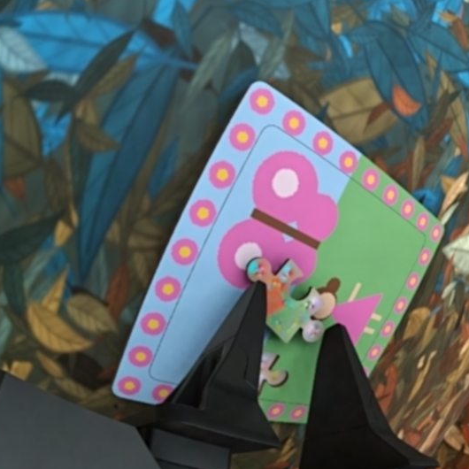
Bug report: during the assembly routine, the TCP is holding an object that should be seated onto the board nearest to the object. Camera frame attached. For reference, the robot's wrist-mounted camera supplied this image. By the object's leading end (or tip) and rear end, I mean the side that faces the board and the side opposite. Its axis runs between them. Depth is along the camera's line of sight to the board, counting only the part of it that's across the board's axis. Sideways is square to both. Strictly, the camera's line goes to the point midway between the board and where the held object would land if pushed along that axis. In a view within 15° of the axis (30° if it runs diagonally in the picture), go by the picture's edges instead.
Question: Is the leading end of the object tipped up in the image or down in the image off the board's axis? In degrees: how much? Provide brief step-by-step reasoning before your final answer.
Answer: Leading end at (286, 301)
10 mm back along its center line: (295, 309)
If it were straight, that would be at (297, 310)
The difference has a component of 0.3 px up in the image
At about 2.35 px/mm, that's 0.3 / 2.35 = 0.1 mm
Its rear end leans asin(0.1 / 10) = 1° that way, so its leading end points down in the image
So: down, 1°
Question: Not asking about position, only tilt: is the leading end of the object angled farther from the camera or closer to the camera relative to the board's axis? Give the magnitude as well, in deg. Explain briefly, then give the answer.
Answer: If it were straight, the object would be seen about 37° from end-on
It's seen about 31° from end-on
Its rear end leans 37 - 31 = 6° closer to the camera, so its leading end points farther from the camera
So: farther, 6°
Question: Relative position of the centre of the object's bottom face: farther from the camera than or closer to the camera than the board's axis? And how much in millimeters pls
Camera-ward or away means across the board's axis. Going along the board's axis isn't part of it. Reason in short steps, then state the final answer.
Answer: Leading end at (286, 301), board at (309, 300)
Gap along the axis ≈ 4.5 mm
Pushed straight on, it lands at (281, 297)
Its miss has a component of 23.7 px closer to the camera
Scale that way ≈ 1.65 px/mm
Offset = 23.7 / 1.65 = 14.4 mm
So: closer, 14.4 mm
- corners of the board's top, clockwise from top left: (256, 76), (446, 227), (338, 424), (109, 394)
